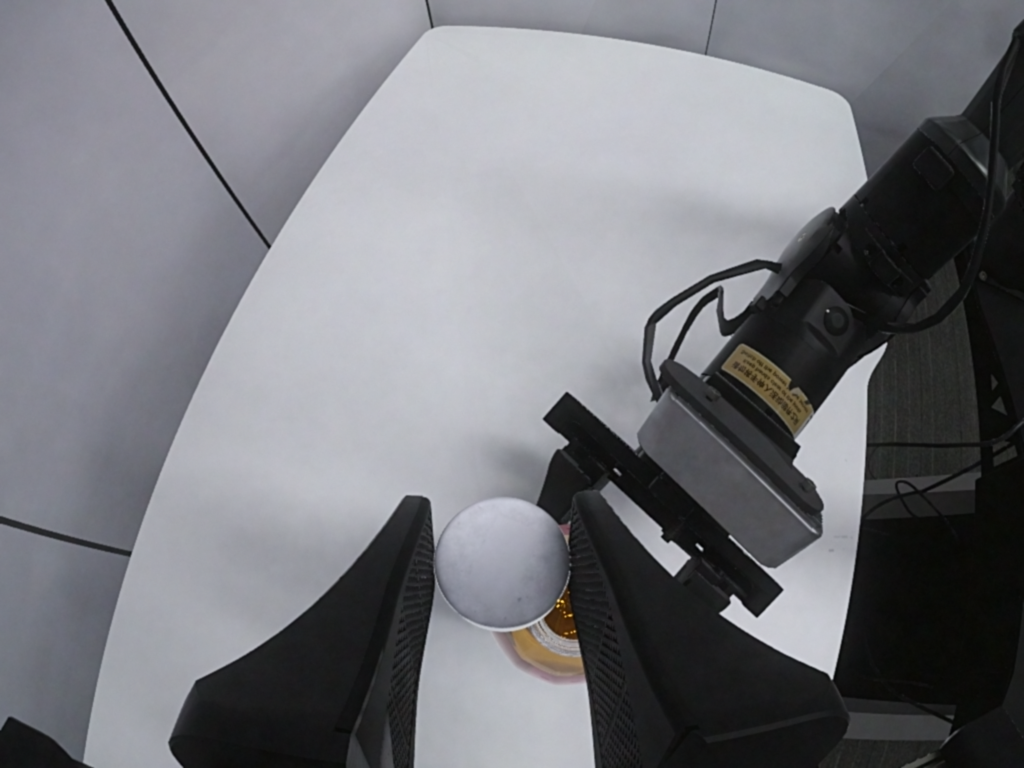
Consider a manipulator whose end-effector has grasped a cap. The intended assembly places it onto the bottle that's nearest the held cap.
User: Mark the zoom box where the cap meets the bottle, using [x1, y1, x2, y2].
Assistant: [260, 368, 660, 768]
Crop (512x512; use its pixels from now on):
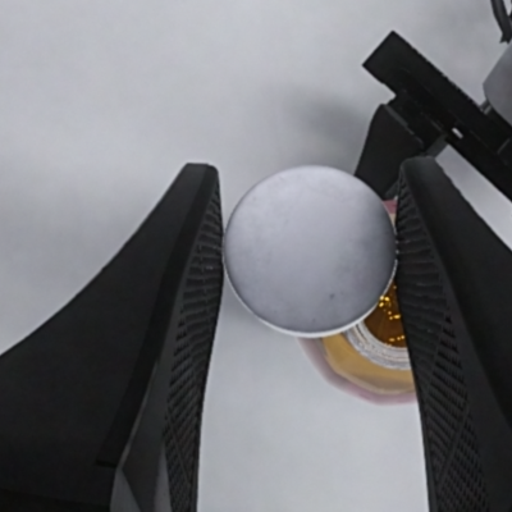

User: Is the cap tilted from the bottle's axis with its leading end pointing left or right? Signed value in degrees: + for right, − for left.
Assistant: -4.4

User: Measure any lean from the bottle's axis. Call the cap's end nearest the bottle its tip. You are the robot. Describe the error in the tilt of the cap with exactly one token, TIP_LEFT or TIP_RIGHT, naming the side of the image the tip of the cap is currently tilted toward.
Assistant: TIP_LEFT

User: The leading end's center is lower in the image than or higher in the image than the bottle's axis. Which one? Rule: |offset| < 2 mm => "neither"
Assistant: Higher

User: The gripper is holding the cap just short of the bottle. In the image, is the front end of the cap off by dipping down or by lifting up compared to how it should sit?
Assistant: down

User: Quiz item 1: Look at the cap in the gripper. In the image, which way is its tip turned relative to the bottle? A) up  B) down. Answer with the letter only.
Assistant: B
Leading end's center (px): (310, 258)
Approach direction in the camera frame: [0.08, 0.40, 0.91]
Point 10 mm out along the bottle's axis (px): (407, 309)
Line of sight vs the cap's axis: 9.9 degrees
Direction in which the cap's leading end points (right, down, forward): [0.00, 0.50, 0.86]

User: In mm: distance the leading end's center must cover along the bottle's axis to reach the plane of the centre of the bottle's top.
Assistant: Can't tell exactly when looking along the axis: about 10 to 25 mm. A side view would settle it.
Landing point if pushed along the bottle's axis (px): (319, 262)
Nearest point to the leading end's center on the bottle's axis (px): (409, 310)
